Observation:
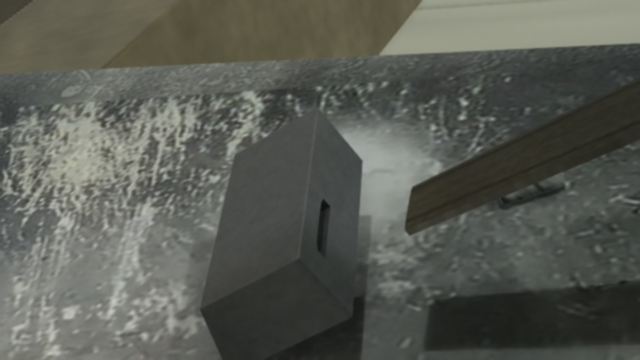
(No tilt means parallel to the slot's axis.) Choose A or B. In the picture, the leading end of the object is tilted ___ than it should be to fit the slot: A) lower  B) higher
B
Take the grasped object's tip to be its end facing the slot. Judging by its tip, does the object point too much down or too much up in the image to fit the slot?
up
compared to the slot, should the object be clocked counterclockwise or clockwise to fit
counterclockwise
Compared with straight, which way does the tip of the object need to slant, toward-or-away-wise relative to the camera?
Toward the camera
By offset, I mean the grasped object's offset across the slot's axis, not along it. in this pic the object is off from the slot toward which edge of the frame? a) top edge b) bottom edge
b
